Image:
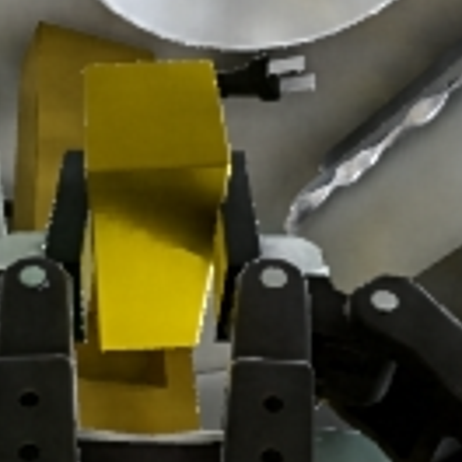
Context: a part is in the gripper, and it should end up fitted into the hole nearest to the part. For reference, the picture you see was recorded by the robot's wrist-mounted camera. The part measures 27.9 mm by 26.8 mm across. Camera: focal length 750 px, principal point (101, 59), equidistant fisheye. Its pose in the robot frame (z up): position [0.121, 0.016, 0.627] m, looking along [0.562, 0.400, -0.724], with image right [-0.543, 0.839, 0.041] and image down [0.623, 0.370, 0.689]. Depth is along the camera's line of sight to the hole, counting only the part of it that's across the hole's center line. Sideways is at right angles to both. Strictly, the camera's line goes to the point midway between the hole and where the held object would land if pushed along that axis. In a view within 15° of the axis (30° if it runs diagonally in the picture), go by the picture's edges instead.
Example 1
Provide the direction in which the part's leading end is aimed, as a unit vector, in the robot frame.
[0.82, 0.57, -0.01]
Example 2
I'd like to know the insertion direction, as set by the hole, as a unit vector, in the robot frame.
[0.98, 0.19, 0.00]
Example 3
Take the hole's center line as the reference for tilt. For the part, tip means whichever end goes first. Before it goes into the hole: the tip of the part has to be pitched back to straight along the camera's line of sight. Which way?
Toward the lens
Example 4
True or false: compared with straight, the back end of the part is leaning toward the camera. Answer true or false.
true
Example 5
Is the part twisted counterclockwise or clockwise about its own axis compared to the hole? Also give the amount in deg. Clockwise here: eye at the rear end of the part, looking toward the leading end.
0°
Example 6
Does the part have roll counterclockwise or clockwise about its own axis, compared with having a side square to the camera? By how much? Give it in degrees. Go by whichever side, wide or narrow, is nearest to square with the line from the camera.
counterclockwise, 6°
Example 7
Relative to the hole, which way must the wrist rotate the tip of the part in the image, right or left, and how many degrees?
Left, 17 degrees
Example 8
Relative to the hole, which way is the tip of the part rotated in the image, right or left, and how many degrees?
Right, 17 degrees
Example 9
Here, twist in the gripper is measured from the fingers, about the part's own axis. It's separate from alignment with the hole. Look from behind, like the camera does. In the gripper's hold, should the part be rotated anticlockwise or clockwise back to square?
It should be rotated clockwise by 5 degrees.
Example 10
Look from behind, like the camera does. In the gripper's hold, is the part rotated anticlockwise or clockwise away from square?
It's rotated anticlockwise by 5 degrees.
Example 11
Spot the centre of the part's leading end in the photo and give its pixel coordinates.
(145, 304)
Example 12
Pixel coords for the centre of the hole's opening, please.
(120, 338)
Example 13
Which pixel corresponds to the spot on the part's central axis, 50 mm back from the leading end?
(150, 205)
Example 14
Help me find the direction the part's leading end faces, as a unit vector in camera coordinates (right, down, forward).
[0.03, 0.71, 0.70]
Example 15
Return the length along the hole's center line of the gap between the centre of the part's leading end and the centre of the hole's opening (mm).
19 mm
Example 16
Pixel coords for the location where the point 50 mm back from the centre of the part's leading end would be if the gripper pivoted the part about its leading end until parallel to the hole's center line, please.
(234, 207)
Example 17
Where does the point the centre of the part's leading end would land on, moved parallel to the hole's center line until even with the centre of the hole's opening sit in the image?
(119, 332)
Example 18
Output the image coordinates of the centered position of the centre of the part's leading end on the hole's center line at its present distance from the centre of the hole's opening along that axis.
(147, 311)
